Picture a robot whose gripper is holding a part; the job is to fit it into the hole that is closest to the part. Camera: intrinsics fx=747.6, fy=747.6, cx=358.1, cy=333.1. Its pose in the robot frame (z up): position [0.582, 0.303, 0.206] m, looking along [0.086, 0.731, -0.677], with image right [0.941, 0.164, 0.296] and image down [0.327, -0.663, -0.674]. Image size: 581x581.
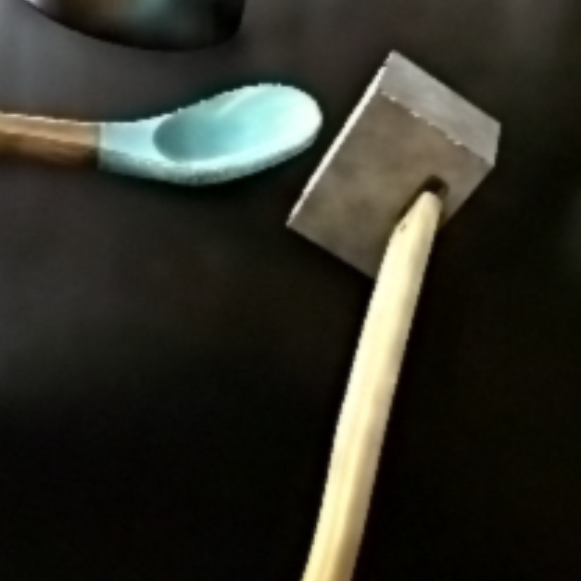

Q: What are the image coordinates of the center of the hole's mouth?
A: [422, 203]
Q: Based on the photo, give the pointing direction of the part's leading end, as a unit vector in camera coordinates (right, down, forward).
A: [0.20, -0.65, 0.73]
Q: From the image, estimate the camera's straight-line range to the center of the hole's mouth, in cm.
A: 30.5 cm
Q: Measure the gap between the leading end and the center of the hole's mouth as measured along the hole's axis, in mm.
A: 1.6 mm
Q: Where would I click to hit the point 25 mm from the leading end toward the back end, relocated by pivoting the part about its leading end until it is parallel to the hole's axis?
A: [407, 251]
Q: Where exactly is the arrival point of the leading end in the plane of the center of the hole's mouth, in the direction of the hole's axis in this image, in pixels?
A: [418, 214]
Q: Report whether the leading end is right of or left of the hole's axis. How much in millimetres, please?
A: left, 0.3 mm
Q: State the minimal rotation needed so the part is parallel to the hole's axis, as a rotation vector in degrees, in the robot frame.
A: [0, 0, -1]
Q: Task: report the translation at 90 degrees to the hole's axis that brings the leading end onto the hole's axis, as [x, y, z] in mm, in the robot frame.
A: [-0.4, 0.0, 5.3]
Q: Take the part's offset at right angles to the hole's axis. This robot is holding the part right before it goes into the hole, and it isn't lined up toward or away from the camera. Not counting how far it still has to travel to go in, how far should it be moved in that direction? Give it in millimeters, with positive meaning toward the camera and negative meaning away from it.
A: +5.3 mm
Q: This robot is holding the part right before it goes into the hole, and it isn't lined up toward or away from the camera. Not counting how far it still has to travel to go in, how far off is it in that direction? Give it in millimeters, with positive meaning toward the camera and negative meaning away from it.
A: -5.3 mm
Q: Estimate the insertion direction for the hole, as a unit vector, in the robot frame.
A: [0.05, 1.00, 0.00]
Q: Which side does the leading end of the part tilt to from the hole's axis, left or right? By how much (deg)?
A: left, 1°
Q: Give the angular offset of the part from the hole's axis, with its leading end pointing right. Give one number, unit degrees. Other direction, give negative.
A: -1
